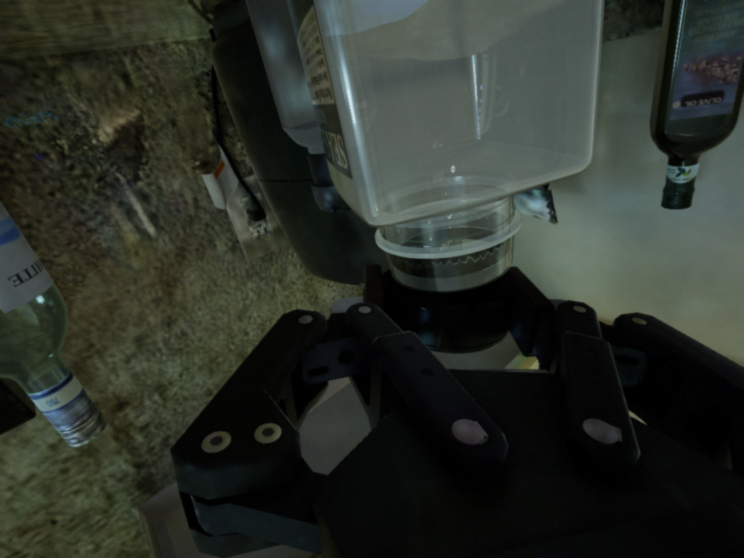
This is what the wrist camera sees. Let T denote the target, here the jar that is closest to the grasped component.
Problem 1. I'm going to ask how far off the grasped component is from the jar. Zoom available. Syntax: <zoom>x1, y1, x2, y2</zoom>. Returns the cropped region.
<zoom>340, 150, 560, 370</zoom>
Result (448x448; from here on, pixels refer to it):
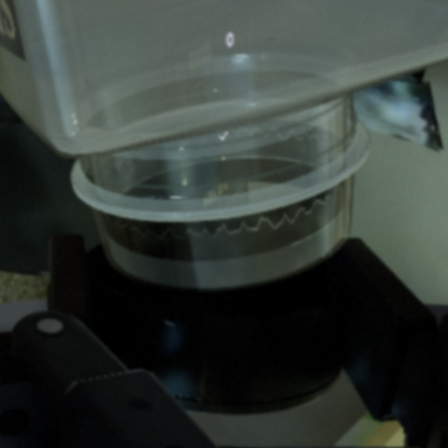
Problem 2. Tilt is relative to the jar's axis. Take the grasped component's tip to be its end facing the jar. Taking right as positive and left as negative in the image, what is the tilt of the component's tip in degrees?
11°
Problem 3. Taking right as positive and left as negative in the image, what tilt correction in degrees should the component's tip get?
-11°
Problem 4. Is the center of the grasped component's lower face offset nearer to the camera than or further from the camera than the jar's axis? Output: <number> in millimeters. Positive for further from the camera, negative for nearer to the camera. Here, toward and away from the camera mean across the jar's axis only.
-0.8
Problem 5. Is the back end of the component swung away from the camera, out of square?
No
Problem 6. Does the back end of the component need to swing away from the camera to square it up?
Yes
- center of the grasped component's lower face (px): (213, 267)
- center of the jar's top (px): (223, 228)
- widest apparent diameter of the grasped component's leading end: 275 px
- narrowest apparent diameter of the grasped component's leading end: 86 px
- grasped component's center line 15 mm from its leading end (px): (207, 334)
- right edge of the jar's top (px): (350, 212)
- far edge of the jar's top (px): (216, 181)
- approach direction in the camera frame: [-0.20, -0.87, -0.45]
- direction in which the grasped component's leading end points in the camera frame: [0.02, -0.95, -0.32]
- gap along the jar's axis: 8.1 mm
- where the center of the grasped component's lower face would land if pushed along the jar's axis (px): (209, 232)
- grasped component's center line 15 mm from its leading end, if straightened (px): (221, 328)
